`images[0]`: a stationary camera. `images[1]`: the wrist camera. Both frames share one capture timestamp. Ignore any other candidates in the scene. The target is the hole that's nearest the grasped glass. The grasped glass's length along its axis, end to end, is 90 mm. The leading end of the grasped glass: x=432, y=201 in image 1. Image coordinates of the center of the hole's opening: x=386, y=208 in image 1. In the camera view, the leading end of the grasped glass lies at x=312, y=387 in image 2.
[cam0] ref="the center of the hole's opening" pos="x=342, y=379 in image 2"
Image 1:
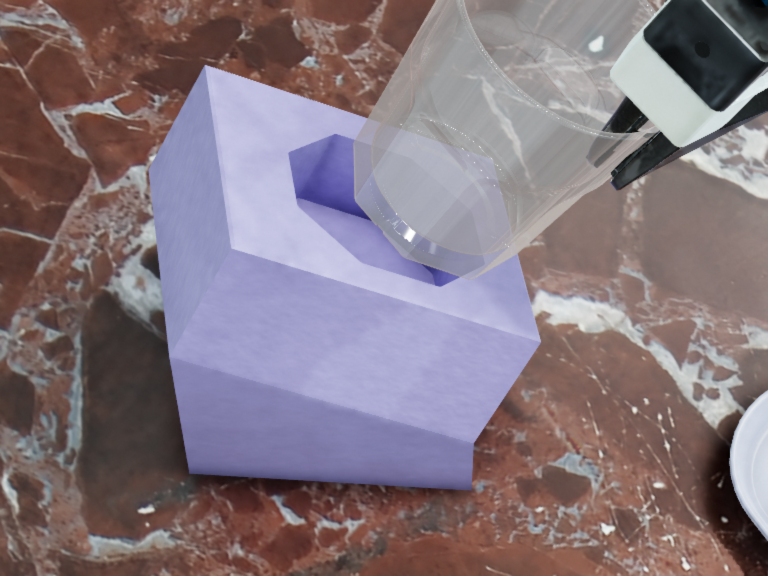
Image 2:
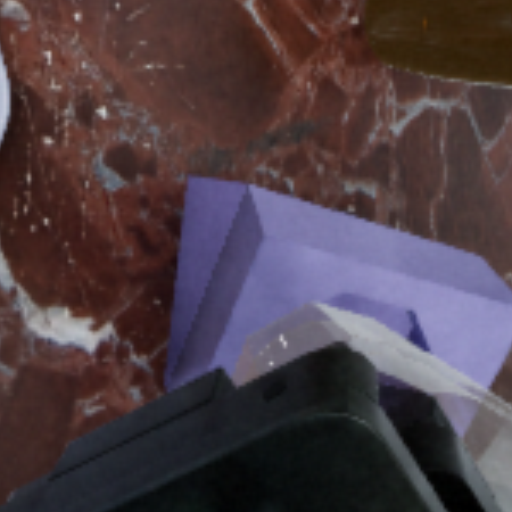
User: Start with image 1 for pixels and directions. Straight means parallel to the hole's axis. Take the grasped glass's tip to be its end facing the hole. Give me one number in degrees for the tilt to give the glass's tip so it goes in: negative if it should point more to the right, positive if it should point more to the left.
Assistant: -6°

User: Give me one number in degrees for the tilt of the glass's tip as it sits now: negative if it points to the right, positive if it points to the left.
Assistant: +6°

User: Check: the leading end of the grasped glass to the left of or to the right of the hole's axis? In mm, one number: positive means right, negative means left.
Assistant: +12

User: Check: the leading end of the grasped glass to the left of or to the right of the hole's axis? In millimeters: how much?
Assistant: 12 mm right

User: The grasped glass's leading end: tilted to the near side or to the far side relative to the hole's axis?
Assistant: Far side

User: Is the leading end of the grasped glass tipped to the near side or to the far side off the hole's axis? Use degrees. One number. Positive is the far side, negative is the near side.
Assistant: +11

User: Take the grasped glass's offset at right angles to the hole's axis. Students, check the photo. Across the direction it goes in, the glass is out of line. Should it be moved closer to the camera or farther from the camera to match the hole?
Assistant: Closer

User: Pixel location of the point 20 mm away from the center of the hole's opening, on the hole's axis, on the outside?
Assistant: x=413, y=163

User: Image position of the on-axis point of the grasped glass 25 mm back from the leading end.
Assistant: x=469, y=156

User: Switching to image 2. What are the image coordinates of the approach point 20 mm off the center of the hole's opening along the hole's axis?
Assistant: x=356, y=414

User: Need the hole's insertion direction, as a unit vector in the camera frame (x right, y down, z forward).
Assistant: [-0.22, -0.35, 0.91]

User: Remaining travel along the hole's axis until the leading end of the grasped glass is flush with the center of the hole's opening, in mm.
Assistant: 8 mm

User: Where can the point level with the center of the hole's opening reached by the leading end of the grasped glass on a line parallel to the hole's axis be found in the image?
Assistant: x=308, y=374

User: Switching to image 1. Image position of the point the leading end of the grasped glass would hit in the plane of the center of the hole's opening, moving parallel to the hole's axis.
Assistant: x=422, y=218

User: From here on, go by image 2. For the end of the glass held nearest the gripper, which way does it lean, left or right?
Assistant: right

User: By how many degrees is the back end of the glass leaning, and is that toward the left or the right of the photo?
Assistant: 7°, toward the right.
